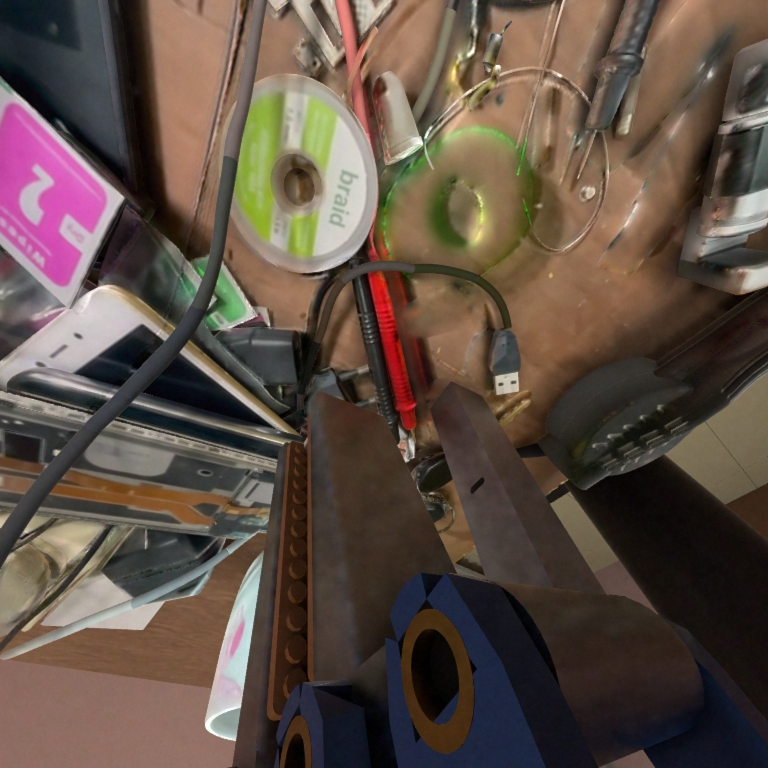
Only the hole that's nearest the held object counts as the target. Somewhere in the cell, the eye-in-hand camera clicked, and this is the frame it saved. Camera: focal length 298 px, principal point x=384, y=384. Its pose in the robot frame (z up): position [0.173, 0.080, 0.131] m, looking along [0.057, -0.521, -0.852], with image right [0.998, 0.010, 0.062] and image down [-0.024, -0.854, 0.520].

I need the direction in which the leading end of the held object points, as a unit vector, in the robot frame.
[0.85, -0.48, -0.23]

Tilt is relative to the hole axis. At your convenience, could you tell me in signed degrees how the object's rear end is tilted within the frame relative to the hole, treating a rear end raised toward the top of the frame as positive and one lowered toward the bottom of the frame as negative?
-8°

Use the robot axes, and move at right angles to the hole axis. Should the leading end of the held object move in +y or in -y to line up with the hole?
-y

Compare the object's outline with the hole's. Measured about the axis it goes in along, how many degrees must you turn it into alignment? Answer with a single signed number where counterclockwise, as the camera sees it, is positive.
-9 degrees

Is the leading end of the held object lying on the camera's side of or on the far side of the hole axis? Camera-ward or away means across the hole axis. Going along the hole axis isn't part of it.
camera's side

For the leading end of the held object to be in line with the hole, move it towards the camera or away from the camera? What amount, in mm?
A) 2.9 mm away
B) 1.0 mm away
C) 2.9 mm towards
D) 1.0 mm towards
A

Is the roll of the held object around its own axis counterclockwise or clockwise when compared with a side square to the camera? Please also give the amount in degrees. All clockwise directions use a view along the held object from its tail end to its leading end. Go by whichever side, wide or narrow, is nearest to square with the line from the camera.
35° clockwise

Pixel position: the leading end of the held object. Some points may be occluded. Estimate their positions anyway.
x=401, y=457

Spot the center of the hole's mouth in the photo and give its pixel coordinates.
x=477, y=485

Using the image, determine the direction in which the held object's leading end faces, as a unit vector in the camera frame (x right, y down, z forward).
[0.83, 0.27, 0.49]

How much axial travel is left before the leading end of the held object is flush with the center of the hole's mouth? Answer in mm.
33.6 mm

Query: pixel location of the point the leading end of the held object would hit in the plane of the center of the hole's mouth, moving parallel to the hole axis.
x=482, y=487
